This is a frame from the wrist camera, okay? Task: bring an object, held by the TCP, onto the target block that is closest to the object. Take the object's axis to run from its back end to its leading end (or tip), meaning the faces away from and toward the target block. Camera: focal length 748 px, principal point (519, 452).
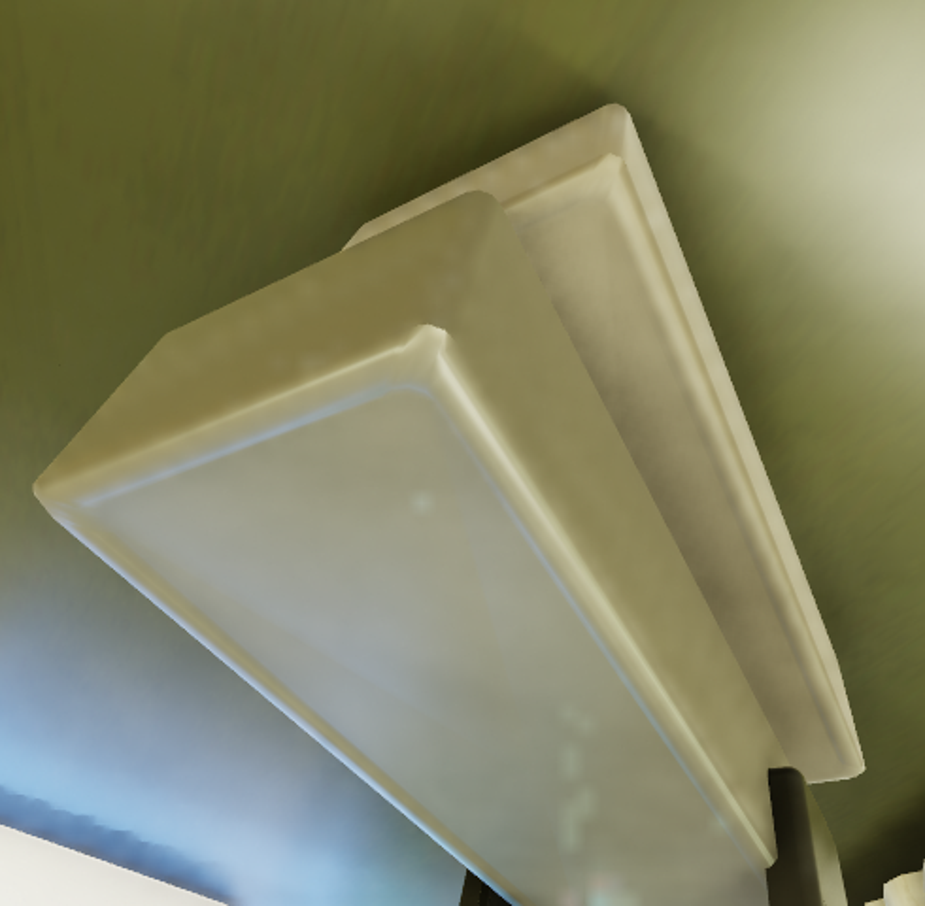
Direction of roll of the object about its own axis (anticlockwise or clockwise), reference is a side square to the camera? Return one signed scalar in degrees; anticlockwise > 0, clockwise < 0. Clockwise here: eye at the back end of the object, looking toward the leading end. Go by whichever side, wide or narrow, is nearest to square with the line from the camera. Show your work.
Across its leading end, its midline runs from (428, 641) to (698, 581)
Square to the camera, that would run from (408, 598) to (703, 628)
So it's rolled about 28° anticlockwise
=> 28
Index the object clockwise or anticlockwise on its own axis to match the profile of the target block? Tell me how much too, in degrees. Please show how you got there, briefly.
Across its leading end, its midline runs from (428, 641) to (698, 581)
Matched to the target block, that would run from (429, 641) to (697, 580)
So it's rolled about 0°
=> 0 deg
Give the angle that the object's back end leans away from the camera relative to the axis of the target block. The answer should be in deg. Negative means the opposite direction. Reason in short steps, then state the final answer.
Leading end at (553, 613)
20 mm back along its center line: (543, 732)
If it were straight, that would be at (540, 726)
The difference has a component of 5.8 px further from the camera
At about 4.34 px/mm, that's 5.8 / 4.34 = 1.3 mm
Its back end leans asin(1.3 / 20) = 4° that way, so its leading end points nearer to the camera
=> 4
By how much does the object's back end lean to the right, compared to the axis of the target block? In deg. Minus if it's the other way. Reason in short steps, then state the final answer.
Leading end at (553, 613)
20 mm back along its center line: (543, 732)
If it were straight, that would be at (540, 726)
The difference has a component of 2.5 px to the right
At about 7.43 px/mm, that's 2.5 / 7.43 = 0.3 mm
Its back end leans asin(0.3 / 20) = 1° that way, so its leading end points to the left
=> 1
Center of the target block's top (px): (635, 586)
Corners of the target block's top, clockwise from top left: (289, 301), (620, 147), (870, 779), (642, 808)
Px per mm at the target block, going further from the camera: 4.3
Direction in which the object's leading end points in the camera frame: [0.11, -0.65, 0.76]
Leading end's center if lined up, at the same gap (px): (635, 621)
